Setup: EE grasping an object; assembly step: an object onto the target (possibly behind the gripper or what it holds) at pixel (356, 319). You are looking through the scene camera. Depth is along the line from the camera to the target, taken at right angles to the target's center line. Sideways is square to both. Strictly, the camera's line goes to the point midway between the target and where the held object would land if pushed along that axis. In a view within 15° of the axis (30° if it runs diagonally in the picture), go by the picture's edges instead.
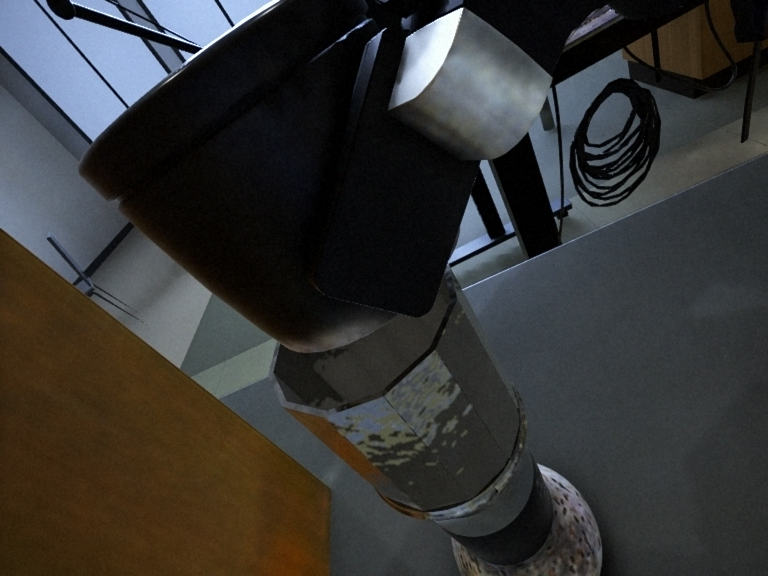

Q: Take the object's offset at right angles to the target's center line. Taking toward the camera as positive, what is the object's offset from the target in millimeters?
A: -5.7 mm
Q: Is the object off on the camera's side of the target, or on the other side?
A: the other side
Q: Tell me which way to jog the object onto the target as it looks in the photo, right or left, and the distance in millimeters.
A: Left, 8.3 millimeters
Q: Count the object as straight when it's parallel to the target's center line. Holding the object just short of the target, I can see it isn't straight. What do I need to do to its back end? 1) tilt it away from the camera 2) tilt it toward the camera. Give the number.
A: 2
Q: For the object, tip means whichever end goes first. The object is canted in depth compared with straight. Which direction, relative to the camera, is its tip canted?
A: Toward the camera
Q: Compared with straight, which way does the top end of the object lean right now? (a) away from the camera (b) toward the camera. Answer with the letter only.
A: a
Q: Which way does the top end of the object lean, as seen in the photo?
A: Left
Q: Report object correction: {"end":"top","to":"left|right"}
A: {"end":"top","to":"right"}
